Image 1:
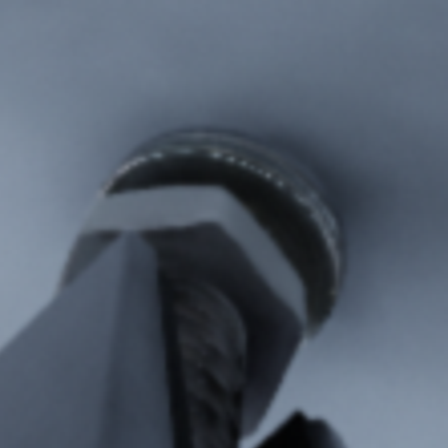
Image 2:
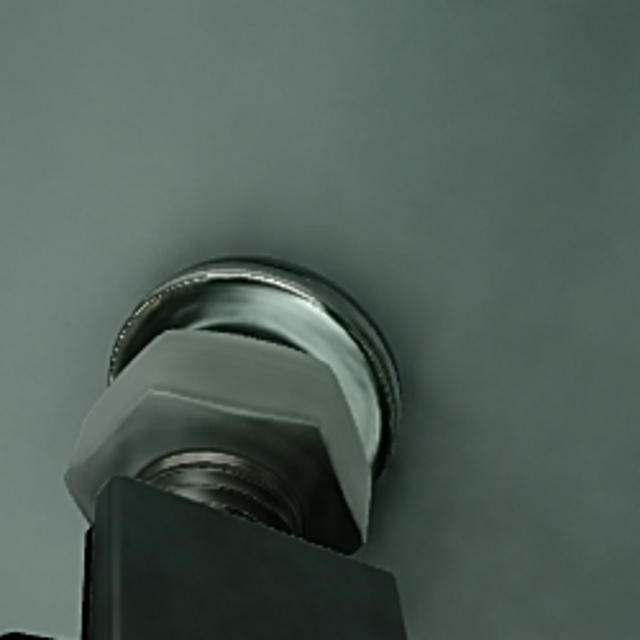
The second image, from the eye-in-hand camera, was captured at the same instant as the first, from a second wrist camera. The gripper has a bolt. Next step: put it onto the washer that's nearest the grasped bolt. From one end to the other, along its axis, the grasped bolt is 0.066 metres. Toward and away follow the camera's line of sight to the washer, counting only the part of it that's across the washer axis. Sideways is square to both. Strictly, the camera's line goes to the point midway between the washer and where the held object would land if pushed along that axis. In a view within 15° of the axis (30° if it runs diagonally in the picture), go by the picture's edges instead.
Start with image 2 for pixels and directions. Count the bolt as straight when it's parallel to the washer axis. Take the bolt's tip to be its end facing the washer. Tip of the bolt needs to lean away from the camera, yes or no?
Yes

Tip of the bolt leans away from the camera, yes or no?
No

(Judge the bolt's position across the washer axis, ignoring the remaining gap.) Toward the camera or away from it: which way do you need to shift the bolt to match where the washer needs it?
Away

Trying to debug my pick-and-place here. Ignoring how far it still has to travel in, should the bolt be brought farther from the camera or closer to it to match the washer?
Farther

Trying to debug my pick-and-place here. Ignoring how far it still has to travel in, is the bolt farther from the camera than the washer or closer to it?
Closer

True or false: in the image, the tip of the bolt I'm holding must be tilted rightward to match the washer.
True

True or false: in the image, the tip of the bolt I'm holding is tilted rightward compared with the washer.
False
